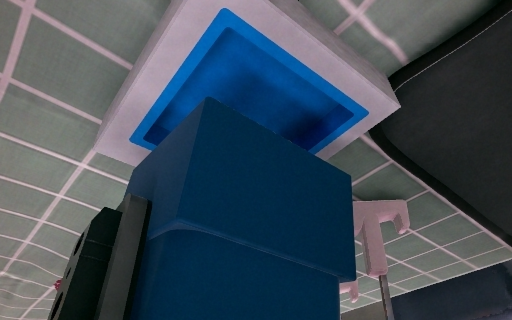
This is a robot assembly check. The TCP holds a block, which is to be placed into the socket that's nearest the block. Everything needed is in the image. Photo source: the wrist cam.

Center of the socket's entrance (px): [246, 127]
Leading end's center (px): [236, 173]
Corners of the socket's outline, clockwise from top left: [227, 25], [355, 114], [258, 188], [141, 139]
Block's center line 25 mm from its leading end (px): [226, 233]
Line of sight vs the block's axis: 61.1°
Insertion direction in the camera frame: [-0.04, -0.76, 0.65]
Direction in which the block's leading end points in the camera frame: [0.11, -0.84, 0.52]
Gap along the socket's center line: 20 mm
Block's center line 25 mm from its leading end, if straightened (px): [236, 229]
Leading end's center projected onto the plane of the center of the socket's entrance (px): [236, 137]

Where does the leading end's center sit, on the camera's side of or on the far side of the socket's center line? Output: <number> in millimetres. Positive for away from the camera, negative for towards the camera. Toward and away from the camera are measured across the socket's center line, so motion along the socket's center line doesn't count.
6

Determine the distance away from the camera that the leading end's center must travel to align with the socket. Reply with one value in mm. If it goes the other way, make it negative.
-6

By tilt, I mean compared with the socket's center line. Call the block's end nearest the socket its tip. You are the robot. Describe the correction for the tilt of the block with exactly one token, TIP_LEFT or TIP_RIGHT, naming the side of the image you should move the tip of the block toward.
TIP_LEFT

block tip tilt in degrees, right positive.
8.4

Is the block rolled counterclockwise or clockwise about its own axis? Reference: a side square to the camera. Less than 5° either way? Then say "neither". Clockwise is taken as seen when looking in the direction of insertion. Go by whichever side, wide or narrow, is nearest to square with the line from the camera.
Clockwise

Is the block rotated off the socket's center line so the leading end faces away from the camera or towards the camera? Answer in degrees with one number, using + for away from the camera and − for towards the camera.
-8.7

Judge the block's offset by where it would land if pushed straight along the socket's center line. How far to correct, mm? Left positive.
-5 mm
